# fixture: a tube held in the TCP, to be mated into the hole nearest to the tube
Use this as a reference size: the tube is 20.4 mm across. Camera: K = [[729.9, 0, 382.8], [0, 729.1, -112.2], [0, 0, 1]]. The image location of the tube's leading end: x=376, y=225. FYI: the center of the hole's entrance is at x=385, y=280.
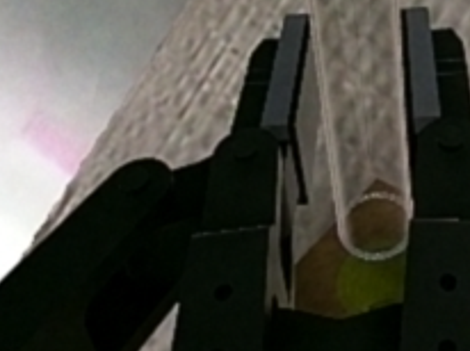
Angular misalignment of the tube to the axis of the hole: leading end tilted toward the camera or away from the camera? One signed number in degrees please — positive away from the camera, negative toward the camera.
4
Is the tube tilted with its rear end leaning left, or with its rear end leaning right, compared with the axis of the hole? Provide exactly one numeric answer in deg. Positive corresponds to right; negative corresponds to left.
0
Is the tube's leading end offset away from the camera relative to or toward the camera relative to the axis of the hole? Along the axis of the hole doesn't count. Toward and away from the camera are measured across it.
away
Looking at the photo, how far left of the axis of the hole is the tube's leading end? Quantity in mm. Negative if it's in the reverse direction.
0.8
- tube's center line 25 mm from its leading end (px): x=369, y=157
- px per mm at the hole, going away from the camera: 3.2
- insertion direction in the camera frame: [0.08, 0.92, 0.38]
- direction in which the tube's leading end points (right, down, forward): [0.07, 0.89, 0.45]
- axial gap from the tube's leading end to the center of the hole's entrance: 17.9 mm
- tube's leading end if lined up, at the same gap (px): x=380, y=231
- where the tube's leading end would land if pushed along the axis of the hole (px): x=381, y=274
